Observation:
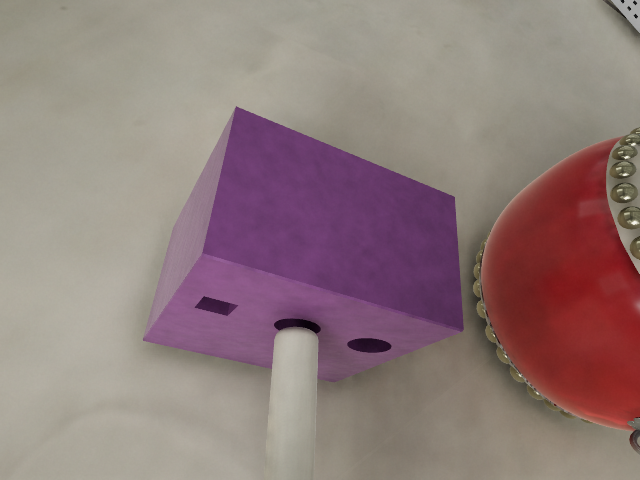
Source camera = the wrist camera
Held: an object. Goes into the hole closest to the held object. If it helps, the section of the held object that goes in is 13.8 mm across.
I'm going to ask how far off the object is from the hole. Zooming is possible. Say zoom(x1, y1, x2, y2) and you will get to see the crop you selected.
zoom(170, 220, 430, 480)
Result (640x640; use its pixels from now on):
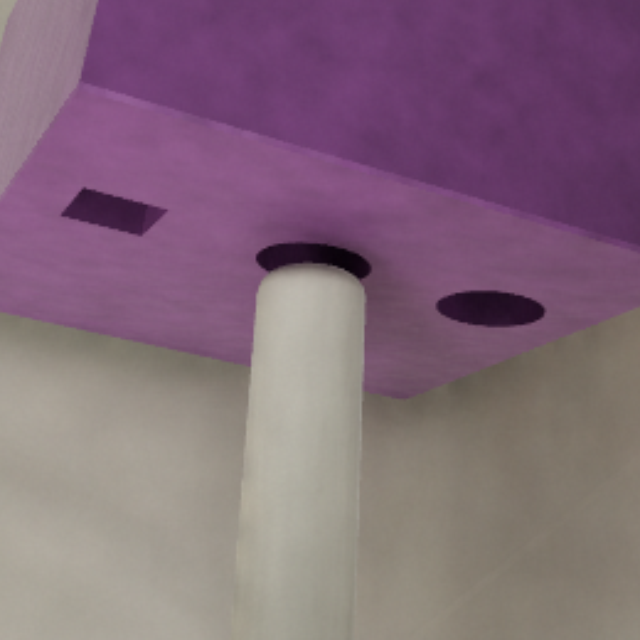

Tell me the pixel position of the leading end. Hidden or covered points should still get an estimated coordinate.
(312, 275)

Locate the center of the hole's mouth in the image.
(313, 264)

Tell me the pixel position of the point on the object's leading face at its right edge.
(363, 278)

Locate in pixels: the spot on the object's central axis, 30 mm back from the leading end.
(299, 523)

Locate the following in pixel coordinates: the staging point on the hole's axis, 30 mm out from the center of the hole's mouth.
(288, 495)

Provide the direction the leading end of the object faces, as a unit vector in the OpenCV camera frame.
[0.03, -0.86, 0.51]

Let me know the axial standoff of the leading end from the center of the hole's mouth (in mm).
4.3 mm

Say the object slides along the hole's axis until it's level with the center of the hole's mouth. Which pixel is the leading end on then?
(315, 244)

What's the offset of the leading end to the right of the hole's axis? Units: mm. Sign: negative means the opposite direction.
0.0

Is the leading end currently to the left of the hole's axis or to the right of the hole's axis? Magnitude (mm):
0.0 mm

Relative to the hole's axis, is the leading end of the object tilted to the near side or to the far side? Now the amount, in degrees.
far side, 1°

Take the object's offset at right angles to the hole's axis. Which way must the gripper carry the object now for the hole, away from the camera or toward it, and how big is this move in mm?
Away from the camera, 7.6 mm.

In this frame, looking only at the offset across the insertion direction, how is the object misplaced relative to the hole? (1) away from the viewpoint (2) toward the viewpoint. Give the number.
2

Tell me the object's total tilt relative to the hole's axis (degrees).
3°
